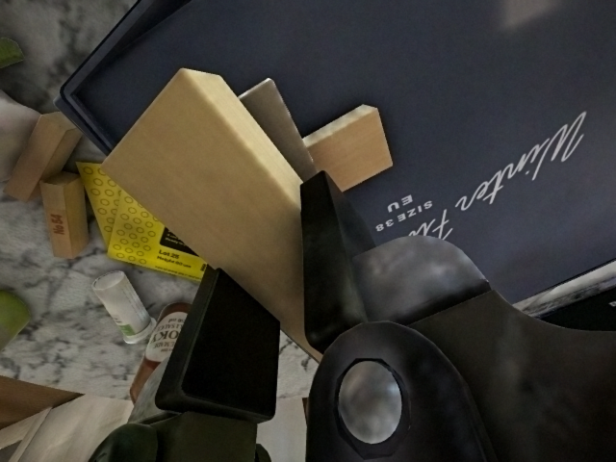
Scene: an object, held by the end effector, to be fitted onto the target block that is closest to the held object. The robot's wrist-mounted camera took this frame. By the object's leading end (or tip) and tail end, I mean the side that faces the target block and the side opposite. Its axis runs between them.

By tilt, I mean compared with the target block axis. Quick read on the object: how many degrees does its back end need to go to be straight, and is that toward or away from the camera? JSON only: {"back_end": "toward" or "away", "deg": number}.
{"back_end": "away", "deg": 7}
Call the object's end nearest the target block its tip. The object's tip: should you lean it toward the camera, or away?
toward
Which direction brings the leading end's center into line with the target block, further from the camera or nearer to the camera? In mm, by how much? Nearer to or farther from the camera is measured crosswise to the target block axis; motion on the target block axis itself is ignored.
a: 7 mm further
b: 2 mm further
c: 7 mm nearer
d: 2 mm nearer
b
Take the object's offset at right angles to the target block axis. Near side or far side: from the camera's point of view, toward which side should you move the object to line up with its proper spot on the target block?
Far side
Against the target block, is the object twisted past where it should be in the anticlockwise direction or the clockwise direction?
anticlockwise
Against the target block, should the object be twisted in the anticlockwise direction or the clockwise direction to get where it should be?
clockwise
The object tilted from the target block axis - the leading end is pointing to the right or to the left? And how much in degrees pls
12° right
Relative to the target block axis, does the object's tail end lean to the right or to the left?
Left
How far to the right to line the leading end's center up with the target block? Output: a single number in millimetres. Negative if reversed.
9
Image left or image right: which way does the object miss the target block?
Image left
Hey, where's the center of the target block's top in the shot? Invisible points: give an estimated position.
(313, 211)
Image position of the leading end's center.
(290, 237)
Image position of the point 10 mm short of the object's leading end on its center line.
(285, 259)
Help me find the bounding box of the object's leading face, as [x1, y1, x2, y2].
[148, 73, 397, 330]
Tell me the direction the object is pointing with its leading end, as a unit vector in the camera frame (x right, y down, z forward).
[0.07, -0.49, 0.87]
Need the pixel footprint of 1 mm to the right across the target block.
3.0
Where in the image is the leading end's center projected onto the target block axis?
(322, 235)
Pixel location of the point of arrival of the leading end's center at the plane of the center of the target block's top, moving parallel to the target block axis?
(285, 212)
